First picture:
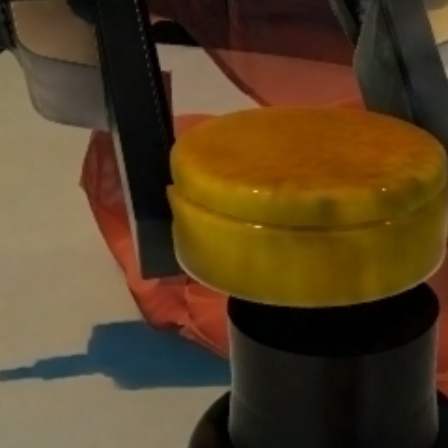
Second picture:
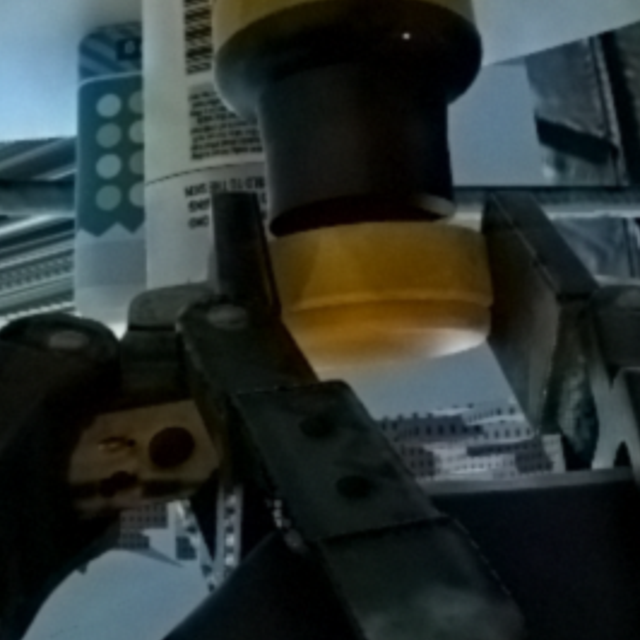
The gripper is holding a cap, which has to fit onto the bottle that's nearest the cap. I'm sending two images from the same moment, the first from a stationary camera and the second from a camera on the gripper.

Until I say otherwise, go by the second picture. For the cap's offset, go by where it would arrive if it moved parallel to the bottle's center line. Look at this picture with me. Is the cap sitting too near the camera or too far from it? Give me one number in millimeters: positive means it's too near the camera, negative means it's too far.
+6.2 mm
